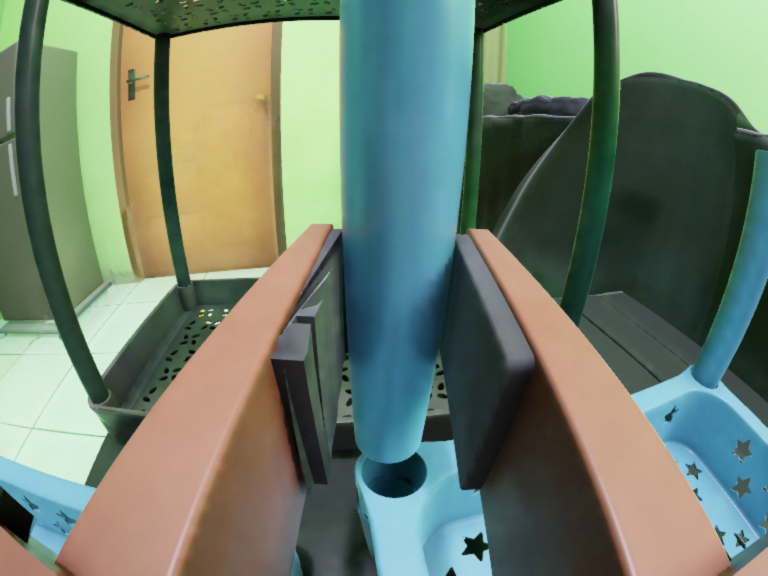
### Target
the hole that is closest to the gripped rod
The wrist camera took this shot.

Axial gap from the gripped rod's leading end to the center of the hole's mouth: 14.4 mm
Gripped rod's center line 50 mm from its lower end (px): [397, 266]
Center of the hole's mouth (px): [394, 469]
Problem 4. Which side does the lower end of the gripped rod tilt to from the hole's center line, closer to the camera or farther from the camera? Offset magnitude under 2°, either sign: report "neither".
Farther
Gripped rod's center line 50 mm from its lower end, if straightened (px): [396, 262]
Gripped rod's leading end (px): [387, 438]
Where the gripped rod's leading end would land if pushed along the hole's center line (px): [386, 467]
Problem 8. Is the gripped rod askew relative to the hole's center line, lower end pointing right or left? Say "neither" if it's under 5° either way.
neither
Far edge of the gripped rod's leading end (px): [389, 414]
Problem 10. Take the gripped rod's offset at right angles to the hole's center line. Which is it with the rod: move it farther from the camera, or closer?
Move it closer to the camera, 0.7 mm.
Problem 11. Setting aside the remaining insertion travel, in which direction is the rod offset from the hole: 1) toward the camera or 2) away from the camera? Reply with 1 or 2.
2
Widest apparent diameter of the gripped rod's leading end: 66 px
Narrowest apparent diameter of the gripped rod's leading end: 51 px
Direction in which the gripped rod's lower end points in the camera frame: [-0.03, 0.88, 0.47]
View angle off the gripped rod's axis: 36°
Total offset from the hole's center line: 2.4 mm
